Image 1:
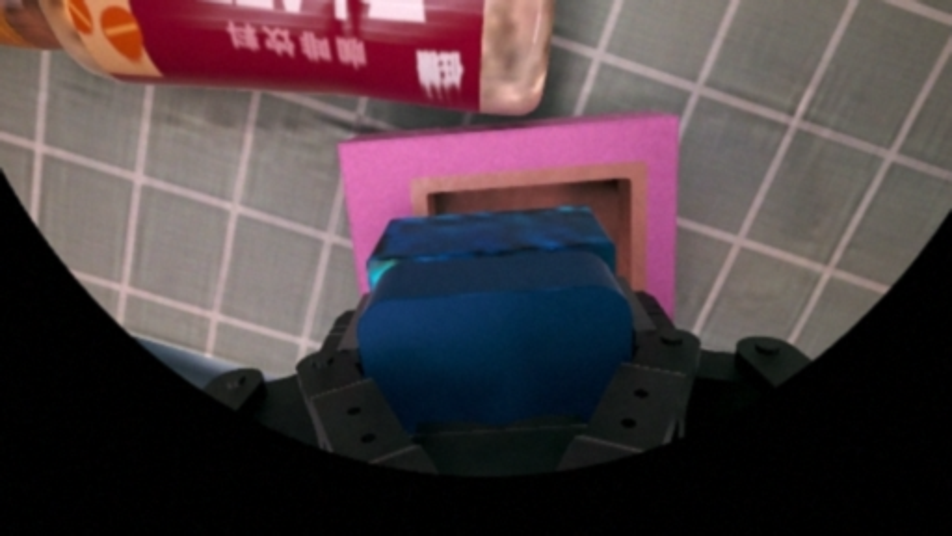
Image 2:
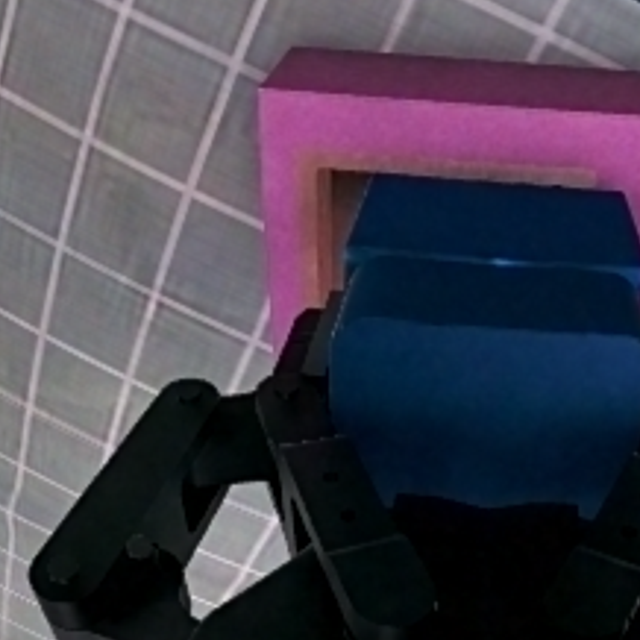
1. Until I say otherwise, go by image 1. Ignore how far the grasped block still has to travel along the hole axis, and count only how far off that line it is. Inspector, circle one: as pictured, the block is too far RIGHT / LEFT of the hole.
Left
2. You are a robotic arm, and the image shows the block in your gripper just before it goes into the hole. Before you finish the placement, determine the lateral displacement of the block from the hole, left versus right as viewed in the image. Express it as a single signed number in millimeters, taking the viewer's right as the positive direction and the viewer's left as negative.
-13.5 mm
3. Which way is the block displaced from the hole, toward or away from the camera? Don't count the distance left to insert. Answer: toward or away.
away
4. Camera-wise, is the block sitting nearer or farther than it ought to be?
farther
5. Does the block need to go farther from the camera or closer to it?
Closer to the camera, by 3.9 mm.
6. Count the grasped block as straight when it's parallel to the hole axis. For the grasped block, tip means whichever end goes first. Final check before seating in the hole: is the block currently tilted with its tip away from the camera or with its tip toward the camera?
It is tilted with its tip 2.8° toward the camera.
